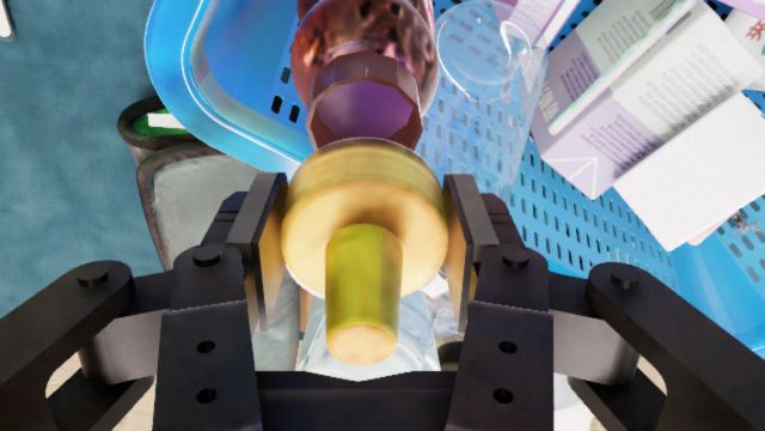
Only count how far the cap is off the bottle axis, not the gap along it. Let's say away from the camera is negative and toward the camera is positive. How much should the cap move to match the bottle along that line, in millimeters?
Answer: +2.5 mm
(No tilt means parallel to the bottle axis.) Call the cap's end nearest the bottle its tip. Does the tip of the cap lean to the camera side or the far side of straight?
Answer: It leans to the far side, by 3°.
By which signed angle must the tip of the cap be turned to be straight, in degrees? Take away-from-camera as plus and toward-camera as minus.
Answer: -3°
